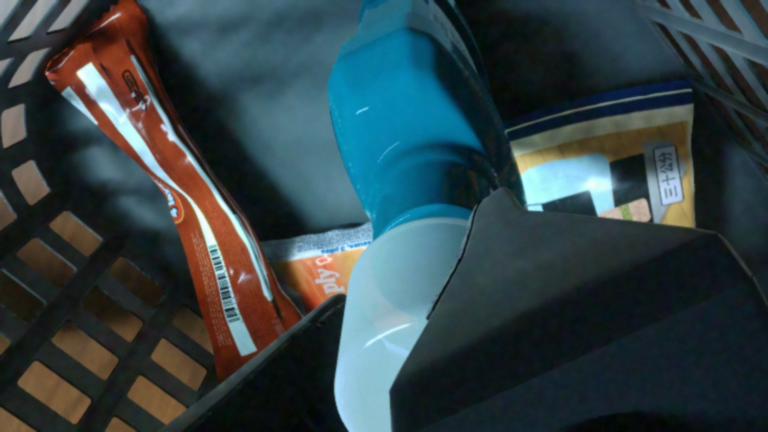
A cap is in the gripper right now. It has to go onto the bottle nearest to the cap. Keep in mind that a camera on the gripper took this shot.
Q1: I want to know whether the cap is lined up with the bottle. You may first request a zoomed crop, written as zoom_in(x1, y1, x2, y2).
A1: zoom_in(330, 142, 620, 432)
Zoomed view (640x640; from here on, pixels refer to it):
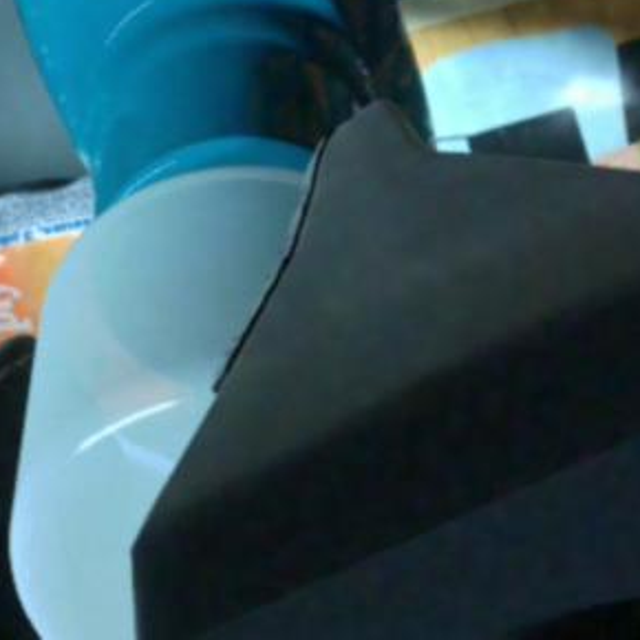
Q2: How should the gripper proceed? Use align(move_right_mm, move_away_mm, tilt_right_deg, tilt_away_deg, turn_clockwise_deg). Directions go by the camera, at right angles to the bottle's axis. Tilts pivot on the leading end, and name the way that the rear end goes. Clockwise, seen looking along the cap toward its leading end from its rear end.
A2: align(0.2, -2.3, -1, -3, 0)
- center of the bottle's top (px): [240, 278]
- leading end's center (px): [239, 334]
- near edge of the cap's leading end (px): [232, 160]
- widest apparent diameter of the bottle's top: 303 px
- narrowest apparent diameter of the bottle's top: 257 px
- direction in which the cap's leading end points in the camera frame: [0.03, -0.50, 0.87]
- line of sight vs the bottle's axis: 32 degrees
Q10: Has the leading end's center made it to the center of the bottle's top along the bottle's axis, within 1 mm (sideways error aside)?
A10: no
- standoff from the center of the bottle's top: 5 mm
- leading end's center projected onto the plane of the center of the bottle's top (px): [238, 301]
